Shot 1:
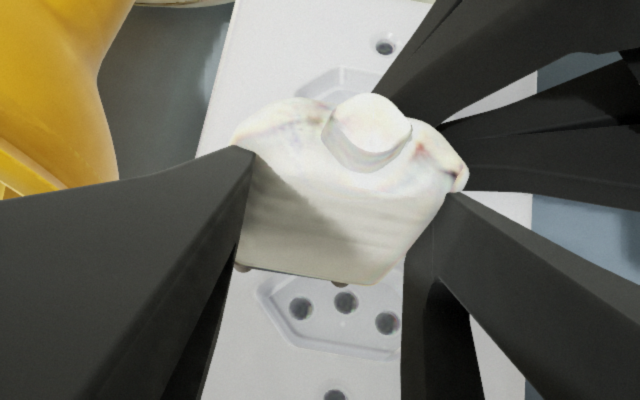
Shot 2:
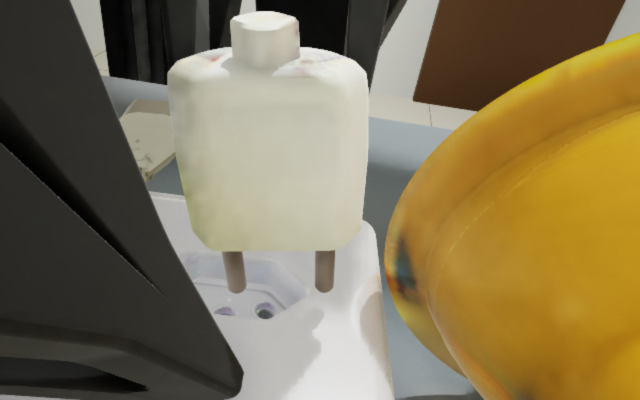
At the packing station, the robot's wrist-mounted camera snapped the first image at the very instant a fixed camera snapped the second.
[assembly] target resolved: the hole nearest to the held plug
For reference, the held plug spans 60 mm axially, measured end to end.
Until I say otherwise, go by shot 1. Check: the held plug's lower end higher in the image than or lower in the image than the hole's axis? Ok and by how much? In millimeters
6 mm higher

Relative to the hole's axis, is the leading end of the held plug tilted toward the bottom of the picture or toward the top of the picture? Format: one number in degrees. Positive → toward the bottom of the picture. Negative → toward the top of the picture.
2.7

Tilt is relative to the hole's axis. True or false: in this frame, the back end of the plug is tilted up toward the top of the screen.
True

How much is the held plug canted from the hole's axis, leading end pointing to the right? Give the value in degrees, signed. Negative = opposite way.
-7.6

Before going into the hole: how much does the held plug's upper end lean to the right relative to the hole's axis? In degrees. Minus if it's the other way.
7.6

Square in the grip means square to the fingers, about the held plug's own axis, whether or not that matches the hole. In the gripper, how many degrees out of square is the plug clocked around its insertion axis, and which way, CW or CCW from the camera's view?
3.0° CCW

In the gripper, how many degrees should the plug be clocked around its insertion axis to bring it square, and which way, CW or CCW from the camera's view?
3.0° CW
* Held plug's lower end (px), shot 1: [291, 271]
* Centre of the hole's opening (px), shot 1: [347, 307]
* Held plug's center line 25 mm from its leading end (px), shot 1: [315, 227]
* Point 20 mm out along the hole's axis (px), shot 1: [359, 284]
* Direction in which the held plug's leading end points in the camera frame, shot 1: [-0.20, 0.40, 0.90]
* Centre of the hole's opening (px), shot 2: [229, 282]
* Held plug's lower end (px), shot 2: [281, 288]
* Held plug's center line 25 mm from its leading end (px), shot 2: [275, 204]
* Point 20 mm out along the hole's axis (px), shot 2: [231, 216]
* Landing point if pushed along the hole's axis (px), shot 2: [279, 301]
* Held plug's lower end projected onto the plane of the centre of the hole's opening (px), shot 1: [290, 277]
